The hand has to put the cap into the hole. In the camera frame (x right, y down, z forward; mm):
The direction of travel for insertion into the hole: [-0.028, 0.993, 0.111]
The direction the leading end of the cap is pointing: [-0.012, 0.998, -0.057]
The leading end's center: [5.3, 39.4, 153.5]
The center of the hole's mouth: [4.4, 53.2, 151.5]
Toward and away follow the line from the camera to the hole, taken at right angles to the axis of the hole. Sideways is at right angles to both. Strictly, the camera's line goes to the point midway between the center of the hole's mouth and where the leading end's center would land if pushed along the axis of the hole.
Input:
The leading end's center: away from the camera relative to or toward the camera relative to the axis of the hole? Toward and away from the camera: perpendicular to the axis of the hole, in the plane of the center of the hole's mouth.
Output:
away
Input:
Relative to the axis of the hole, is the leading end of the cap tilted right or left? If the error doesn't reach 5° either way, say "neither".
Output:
neither
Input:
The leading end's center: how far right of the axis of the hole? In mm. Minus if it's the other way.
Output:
0.3
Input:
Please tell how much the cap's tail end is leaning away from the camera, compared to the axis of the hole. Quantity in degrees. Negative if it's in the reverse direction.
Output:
10
